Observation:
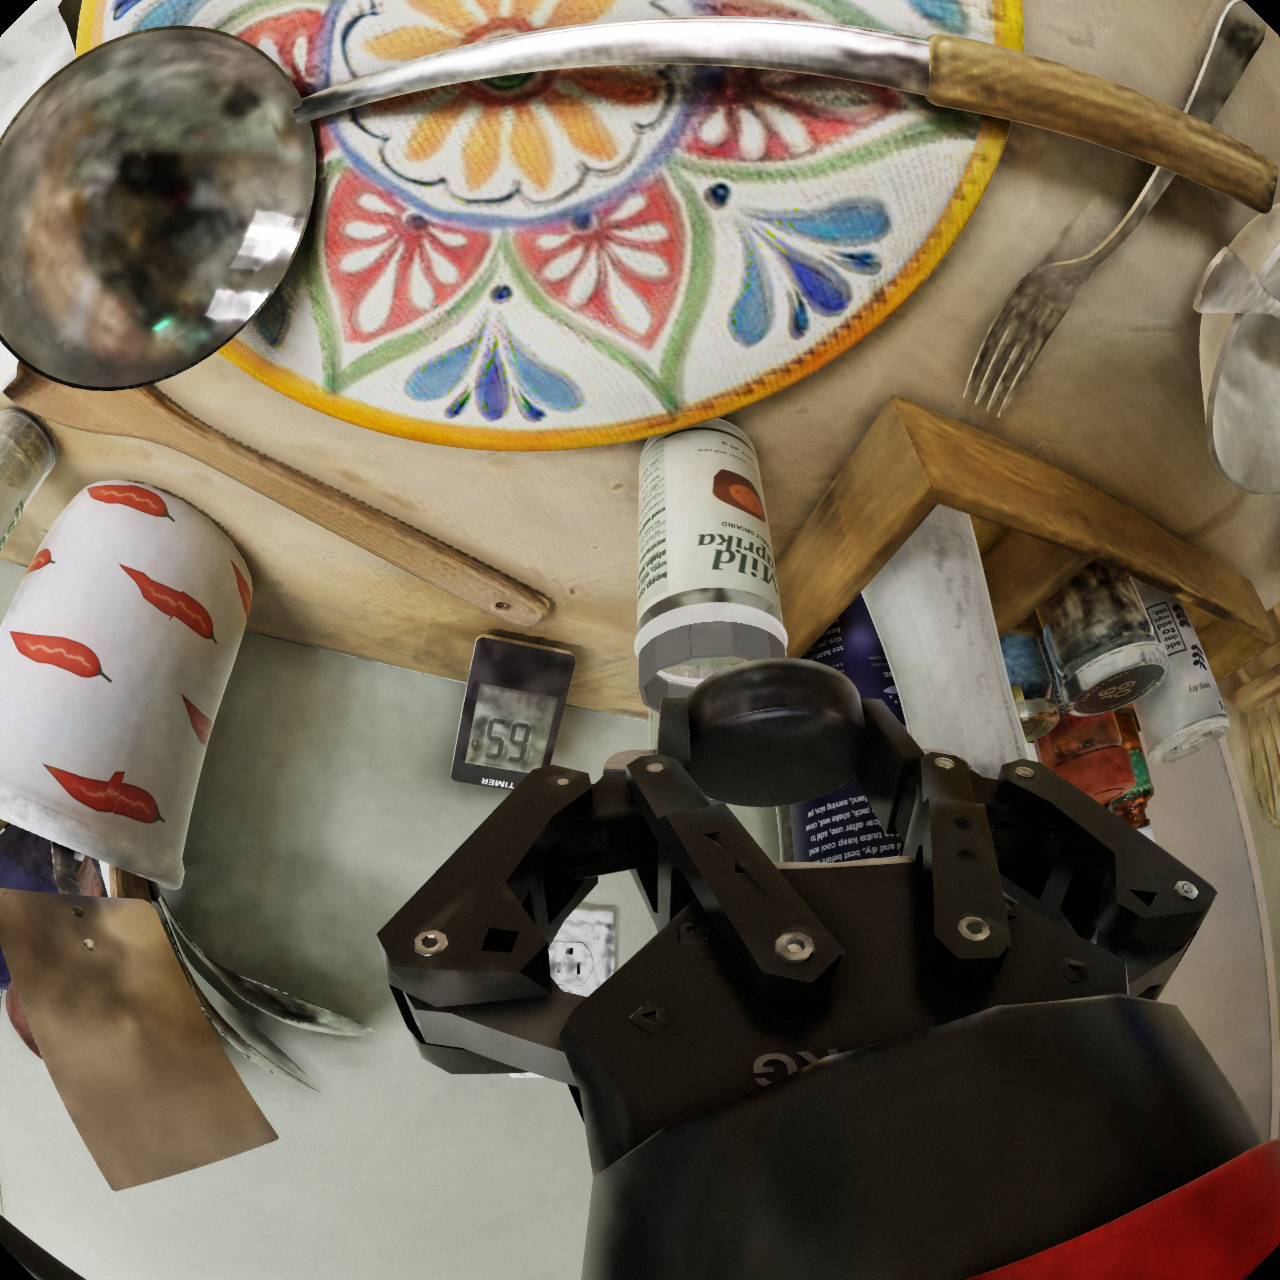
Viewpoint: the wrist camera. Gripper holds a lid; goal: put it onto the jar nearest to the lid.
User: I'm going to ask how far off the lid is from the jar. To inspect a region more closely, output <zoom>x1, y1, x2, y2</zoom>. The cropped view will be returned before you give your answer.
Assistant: <zoom>540, 450, 980, 890</zoom>
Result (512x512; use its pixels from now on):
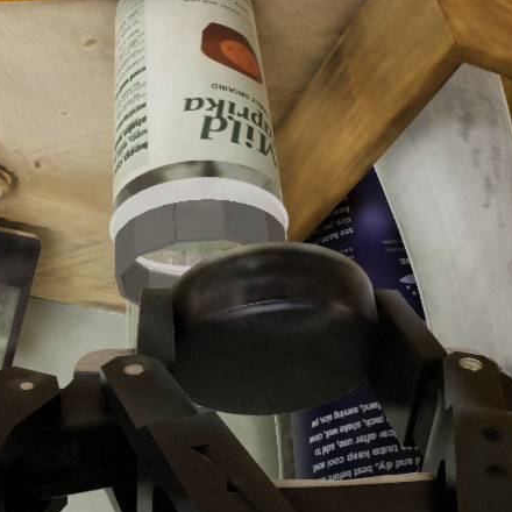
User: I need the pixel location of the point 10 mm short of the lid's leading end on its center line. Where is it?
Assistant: (272, 345)
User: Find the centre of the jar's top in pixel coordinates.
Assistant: (202, 281)
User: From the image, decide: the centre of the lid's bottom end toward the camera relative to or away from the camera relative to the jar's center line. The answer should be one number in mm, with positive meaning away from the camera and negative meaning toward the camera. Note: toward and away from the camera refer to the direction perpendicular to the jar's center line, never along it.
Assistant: -6.1
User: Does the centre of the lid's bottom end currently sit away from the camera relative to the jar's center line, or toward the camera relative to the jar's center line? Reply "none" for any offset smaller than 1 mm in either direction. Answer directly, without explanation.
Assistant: Toward
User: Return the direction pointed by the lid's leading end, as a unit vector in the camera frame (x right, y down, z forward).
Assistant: [0.04, -0.73, 0.68]
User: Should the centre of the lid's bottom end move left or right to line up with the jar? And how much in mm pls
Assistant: Left, 15.9 mm
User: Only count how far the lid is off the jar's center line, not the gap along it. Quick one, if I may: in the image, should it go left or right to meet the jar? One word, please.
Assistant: left
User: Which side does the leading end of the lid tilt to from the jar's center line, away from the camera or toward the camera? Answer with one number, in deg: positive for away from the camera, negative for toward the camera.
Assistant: +11
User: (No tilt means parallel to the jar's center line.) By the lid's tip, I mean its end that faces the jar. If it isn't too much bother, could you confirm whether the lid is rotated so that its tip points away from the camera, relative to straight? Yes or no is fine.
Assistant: Yes
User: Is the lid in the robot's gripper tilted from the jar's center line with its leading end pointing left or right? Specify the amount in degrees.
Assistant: 0°
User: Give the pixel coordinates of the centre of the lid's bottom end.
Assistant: (268, 310)
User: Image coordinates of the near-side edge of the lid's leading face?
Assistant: (267, 240)
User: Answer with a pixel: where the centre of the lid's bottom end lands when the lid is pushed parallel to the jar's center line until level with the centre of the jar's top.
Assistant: (263, 264)
